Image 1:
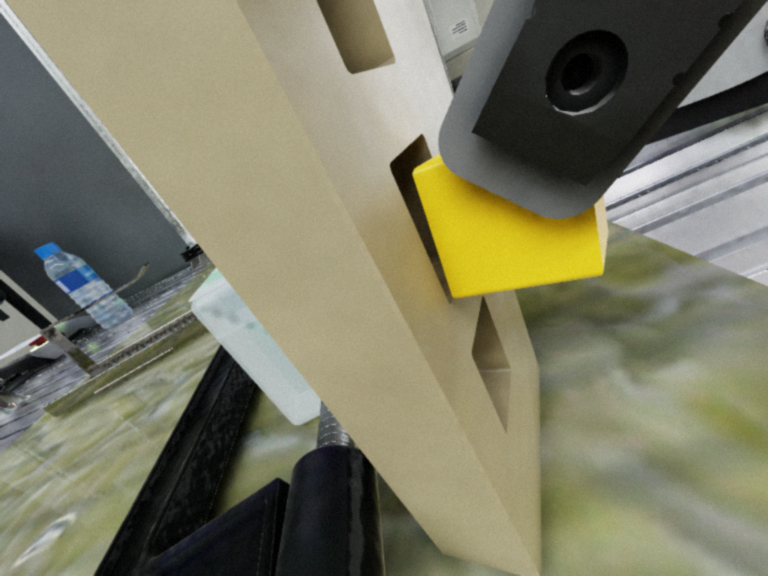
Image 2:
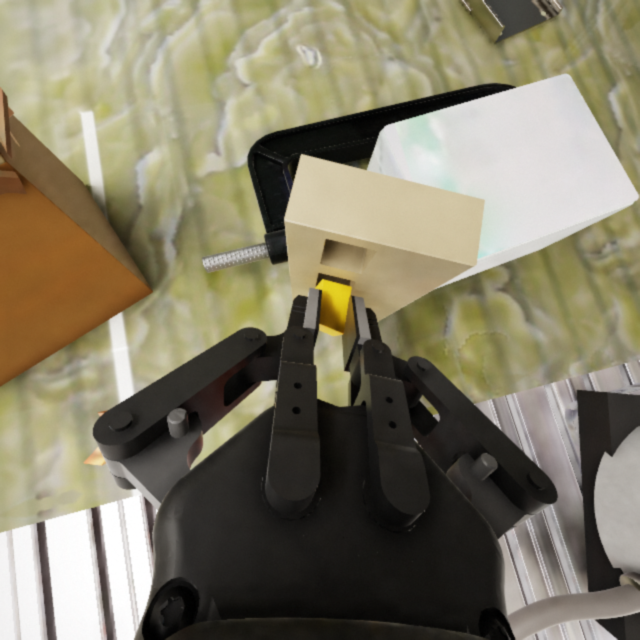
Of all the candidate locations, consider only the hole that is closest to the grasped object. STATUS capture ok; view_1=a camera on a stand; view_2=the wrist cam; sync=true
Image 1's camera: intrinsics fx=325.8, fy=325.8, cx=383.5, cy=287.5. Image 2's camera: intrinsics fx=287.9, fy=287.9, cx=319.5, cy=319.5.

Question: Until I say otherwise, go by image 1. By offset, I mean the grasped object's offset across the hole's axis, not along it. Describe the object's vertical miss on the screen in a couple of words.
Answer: Too far down
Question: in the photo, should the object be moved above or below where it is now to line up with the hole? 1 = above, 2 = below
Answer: 1
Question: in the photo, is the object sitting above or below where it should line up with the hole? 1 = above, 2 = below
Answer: 2
